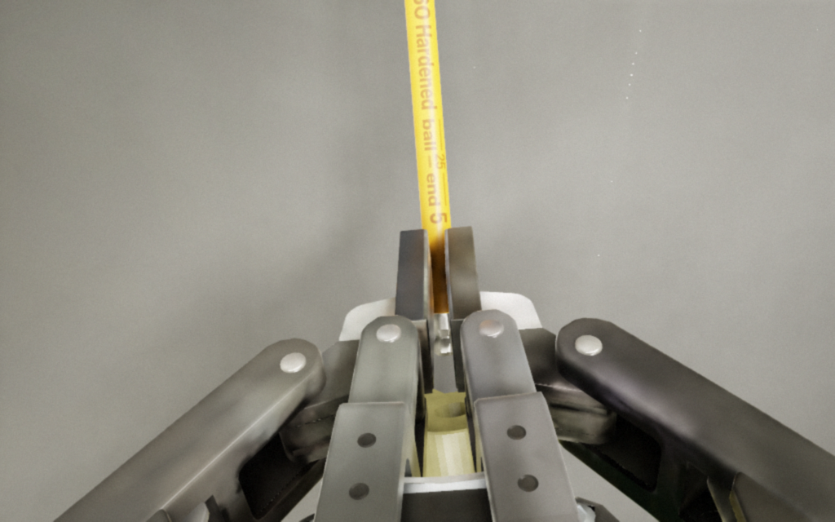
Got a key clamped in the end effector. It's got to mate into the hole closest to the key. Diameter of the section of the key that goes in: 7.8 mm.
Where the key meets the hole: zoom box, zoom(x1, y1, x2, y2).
zoom(350, 220, 550, 420)
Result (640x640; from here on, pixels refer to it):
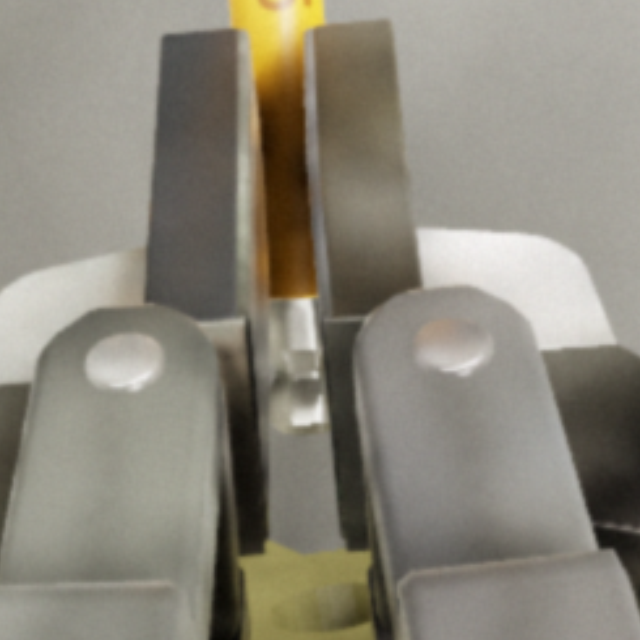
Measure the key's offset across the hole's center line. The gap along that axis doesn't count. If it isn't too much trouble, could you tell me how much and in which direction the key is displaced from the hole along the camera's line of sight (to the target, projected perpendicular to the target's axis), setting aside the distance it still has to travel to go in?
2 mm toward the camera
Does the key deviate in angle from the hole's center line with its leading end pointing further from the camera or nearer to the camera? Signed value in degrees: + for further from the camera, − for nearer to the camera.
-6
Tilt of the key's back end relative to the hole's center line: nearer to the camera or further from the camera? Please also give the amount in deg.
6° further
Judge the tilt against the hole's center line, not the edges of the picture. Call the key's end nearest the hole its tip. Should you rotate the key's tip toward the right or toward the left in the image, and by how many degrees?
Toward the right, 5°
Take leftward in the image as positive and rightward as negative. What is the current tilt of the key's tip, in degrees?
5°
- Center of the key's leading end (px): (308, 430)
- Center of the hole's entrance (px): (332, 607)
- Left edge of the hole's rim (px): (268, 617)
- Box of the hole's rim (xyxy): [269, 583, 396, 632]
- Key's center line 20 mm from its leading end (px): (289, 188)
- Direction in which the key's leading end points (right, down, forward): [0.08, 1.00, 0.03]
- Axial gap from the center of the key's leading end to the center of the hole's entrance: 16 mm
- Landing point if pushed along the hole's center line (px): (338, 615)
